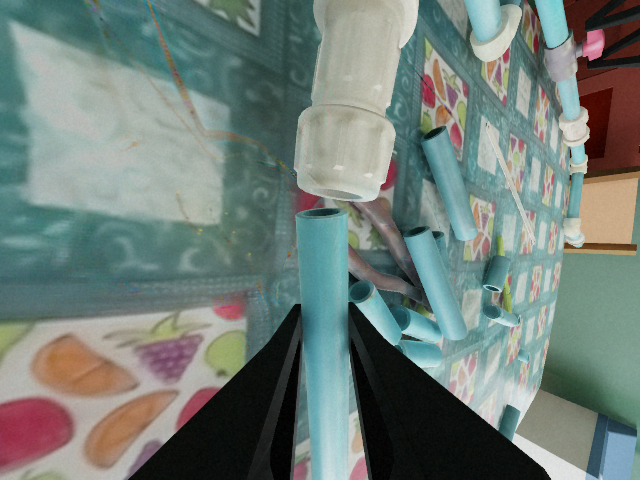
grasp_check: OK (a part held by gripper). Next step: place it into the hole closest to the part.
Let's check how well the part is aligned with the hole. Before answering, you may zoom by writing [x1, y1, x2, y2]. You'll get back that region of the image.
[160, 110, 470, 420]
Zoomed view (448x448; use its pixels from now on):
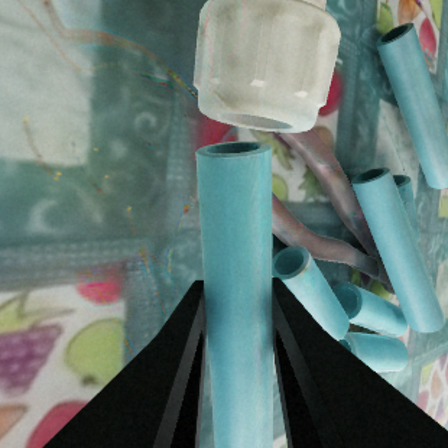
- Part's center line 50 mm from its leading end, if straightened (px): (205, 320)
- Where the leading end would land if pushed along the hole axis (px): (238, 114)
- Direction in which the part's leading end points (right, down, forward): [-0.03, -0.96, -0.28]
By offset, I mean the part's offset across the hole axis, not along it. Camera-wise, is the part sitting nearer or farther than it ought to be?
nearer
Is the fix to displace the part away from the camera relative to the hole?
Yes
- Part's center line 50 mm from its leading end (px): (238, 302)
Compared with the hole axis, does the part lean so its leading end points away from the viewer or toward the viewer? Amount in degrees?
Toward, 13°
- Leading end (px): (233, 145)
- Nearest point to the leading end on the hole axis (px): (250, 150)
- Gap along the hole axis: 8.6 mm
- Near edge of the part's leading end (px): (233, 152)
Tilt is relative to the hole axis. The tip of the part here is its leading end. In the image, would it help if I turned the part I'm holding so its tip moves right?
Yes
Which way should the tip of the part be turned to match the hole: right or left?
Right
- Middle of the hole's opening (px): (255, 122)
